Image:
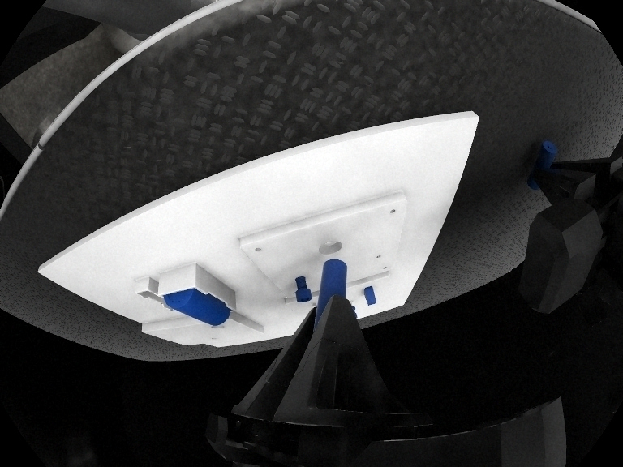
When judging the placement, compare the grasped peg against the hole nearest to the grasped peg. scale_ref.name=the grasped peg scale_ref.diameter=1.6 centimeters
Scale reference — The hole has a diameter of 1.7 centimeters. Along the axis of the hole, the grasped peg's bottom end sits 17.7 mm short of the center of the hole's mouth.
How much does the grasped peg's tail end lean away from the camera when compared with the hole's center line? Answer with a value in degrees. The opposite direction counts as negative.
-17
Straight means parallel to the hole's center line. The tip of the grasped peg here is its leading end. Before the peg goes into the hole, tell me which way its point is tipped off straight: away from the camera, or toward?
Away
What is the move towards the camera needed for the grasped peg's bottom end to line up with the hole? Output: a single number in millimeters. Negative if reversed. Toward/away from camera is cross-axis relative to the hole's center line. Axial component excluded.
-6.1
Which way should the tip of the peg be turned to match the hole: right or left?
Left
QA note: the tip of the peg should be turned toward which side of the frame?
Left
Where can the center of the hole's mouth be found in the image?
[330, 248]
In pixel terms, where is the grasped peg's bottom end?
[335, 266]
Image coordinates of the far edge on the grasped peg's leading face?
[336, 274]
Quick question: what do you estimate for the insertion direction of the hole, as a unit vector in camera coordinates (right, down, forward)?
[-0.19, -0.81, 0.56]
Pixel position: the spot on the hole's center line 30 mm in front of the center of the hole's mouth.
[341, 286]
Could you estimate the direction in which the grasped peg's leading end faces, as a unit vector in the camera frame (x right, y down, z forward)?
[0.14, -0.67, 0.73]
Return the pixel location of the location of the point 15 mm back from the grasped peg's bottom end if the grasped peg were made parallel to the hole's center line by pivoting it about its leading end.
[340, 287]
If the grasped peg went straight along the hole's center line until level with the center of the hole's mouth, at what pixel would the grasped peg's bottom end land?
[329, 244]
